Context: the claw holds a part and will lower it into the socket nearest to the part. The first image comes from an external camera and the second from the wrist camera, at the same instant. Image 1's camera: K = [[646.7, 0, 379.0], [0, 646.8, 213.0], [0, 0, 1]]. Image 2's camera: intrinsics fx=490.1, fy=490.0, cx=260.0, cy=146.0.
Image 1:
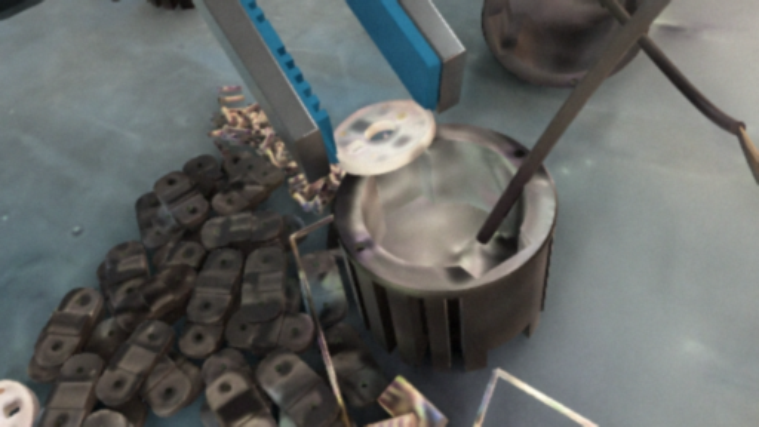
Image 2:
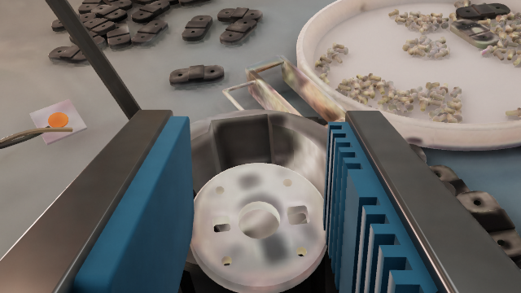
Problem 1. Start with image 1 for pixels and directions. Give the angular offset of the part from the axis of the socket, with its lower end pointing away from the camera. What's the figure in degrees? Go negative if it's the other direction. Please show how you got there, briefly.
If it were straight, the part would be seen about 46° from end-on
It's seen about 56° from end-on
Its tail end leans 56 - 46 = 10° away from the camera, so its lower end points towards the camera
=> -10
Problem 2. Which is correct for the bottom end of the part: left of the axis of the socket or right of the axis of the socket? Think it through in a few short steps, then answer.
Lower end at (383, 139), socket at (442, 198)
Gap along the axis ≈ 5.1 mm
Pushed straight in, it lands at (385, 154)
Its miss has a component of 51.0 px left
Scale that way ≈ 4.25 px/mm
Offset = 51.0 / 4.25 = 12.0 mm
=> left
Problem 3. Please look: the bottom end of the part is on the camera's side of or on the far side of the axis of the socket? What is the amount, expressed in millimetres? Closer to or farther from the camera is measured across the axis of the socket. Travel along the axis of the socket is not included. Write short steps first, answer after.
Image 1: lower end at (383, 139), socket at (442, 198)
Image 2: lower end at (258, 227), socket at (242, 175)
Let g be the gap along the axis, d the offset away from image 1's camera, and s the offset to the right in image 1
s ≈ -12.0 mm
In image 1 it looks 15.0 mm out along the axis: 0.65 g + 0.76 d + 0.05 s = 15.0
In image 2 it looks -9.9 mm out along the axis: 0.73 g - 0.57 d + 0.36 s = -9.9
Solving: g = 5.0 mm, d = 16.2 mm
=> far side, 16.2 mm
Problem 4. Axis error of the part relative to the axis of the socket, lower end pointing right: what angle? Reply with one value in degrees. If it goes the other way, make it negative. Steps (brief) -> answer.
Lower end at (383, 139)
10 mm back along its center line: (370, 105)
If it were straight, that would be at (378, 107)
The difference has a component of 7.3 px left
At about 4.39 px/mm, that's 7.3 / 4.39 = 1.7 mm
Its tail end leans asin(1.7 / 10) = 10° that way, so its lower end points right
=> 10
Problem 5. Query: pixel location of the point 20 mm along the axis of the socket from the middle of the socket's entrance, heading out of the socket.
(438, 134)
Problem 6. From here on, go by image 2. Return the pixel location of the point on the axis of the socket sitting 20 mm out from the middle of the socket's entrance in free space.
(231, 101)
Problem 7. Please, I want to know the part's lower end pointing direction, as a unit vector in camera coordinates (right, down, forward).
[0.00, 0.62, 0.79]
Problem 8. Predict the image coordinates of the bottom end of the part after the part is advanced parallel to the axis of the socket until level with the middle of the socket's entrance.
(261, 245)
